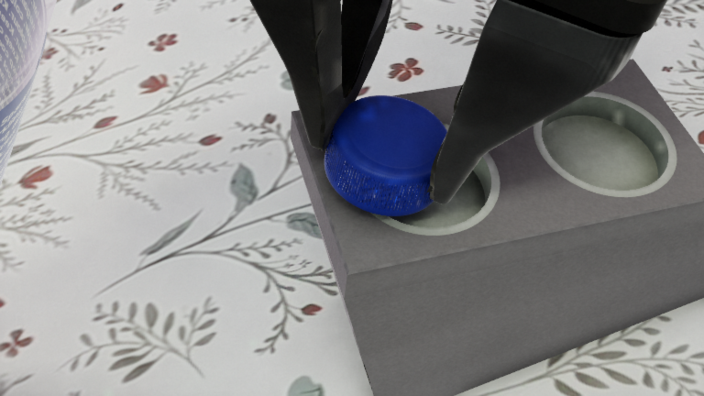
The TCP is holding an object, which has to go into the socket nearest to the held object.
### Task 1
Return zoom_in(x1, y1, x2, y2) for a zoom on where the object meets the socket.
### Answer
zoom_in(220, 0, 600, 380)
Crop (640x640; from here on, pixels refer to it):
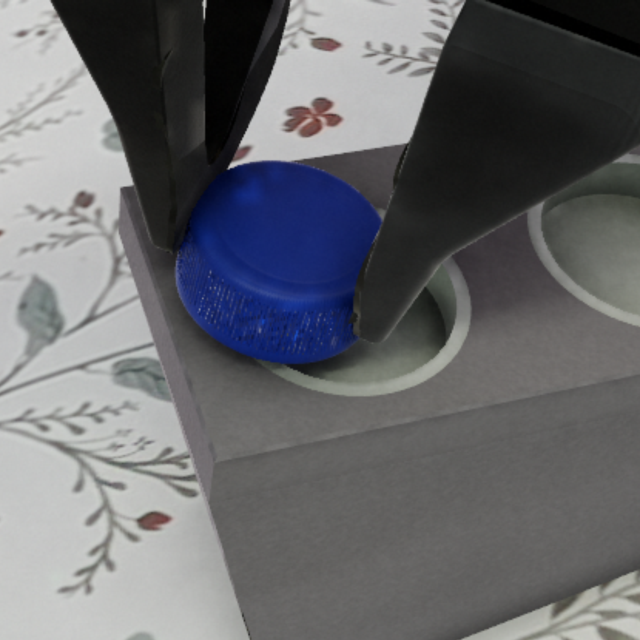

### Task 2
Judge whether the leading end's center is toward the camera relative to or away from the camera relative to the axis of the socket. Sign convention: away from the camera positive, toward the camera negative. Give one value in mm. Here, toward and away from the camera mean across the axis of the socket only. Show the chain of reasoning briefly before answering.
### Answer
Leading end at (275, 285), socket at (344, 292)
Gap along the axis ≈ 2.7 mm
Pushed straight in, it lands at (273, 297)
Its miss has a component of 18.4 px toward the camera
Scale that way ≈ 4.99 px/mm
Offset = 18.4 / 4.99 = 3.7 mm
So: -3.7

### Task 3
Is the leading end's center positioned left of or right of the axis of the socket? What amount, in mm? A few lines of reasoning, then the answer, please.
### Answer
Leading end at (275, 285), socket at (344, 292)
Gap along the axis ≈ 2.7 mm
Pushed straight in, it lands at (273, 297)
Its miss has a component of 68.5 px left
Scale that way ≈ 6.63 px/mm
Offset = 68.5 / 6.63 = 10.3 mm
So: Left, 10.3 mm

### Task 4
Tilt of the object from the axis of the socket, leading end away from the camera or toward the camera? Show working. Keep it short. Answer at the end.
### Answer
If it were straight, the object would be seen about 41° from end-on
It's seen about 45° from end-on
Its rear end leans 45 - 41 = 4° away from the camera, so its leading end points toward the camera
So: Toward
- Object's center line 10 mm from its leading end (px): (290, 238)
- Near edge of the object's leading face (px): (259, 359)
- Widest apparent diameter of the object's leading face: 203 px
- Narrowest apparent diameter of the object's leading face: 144 px
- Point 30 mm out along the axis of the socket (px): (377, 147)
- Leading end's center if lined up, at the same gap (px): (346, 280)
